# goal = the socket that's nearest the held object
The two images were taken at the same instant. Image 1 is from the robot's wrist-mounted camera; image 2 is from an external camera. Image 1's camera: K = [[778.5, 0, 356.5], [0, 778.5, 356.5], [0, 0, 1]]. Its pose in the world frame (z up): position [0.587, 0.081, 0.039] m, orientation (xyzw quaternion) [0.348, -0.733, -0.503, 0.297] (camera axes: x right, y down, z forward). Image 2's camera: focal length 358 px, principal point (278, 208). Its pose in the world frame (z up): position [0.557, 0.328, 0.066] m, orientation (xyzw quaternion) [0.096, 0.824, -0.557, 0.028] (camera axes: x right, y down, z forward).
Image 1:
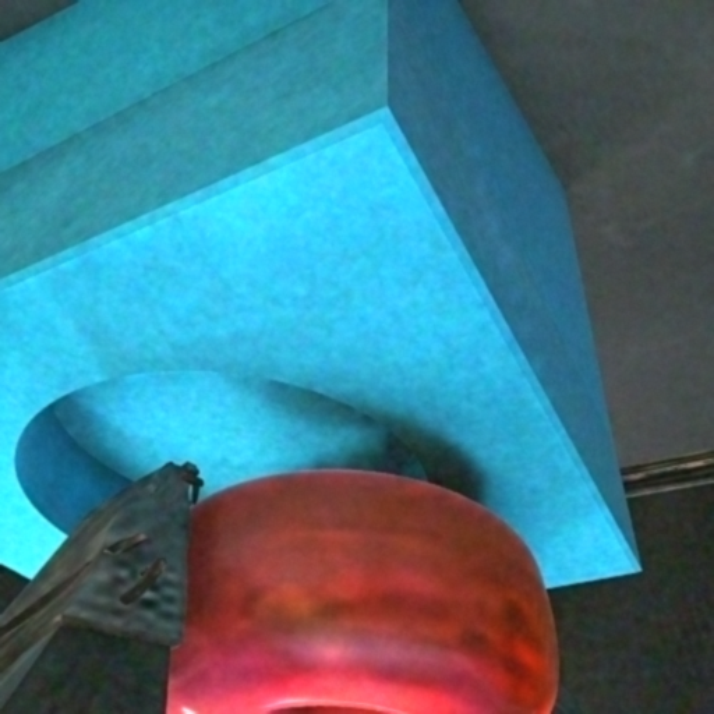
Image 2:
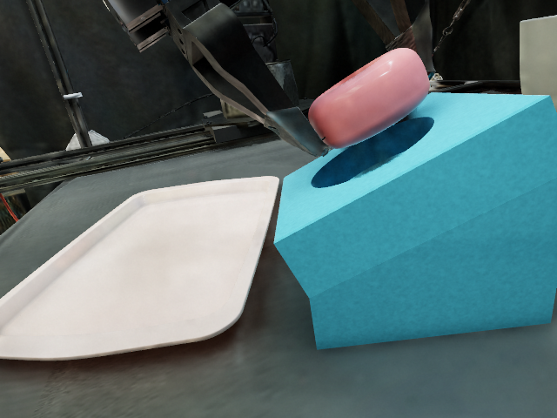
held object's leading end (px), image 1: (346, 555)
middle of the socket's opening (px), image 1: (226, 499)
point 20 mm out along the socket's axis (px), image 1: (207, 628)
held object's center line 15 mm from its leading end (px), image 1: (340, 654)
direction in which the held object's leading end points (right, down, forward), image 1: [0.04, -0.74, 0.67]
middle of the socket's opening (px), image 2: (368, 151)
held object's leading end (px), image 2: (378, 122)
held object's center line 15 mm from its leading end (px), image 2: (364, 96)
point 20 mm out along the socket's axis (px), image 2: (348, 114)
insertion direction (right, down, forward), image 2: [0.52, 0.82, 0.25]
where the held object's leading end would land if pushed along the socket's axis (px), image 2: (384, 134)
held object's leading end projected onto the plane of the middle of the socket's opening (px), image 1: (347, 515)
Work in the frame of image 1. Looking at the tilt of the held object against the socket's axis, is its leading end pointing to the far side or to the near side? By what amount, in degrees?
1 degree to the far side
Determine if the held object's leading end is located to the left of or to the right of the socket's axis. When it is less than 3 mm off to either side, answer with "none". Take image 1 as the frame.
right
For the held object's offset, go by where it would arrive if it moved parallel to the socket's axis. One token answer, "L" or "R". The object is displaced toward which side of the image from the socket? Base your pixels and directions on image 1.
R
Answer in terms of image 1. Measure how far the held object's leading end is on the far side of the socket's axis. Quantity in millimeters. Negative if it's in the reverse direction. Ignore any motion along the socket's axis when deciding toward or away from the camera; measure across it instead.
2
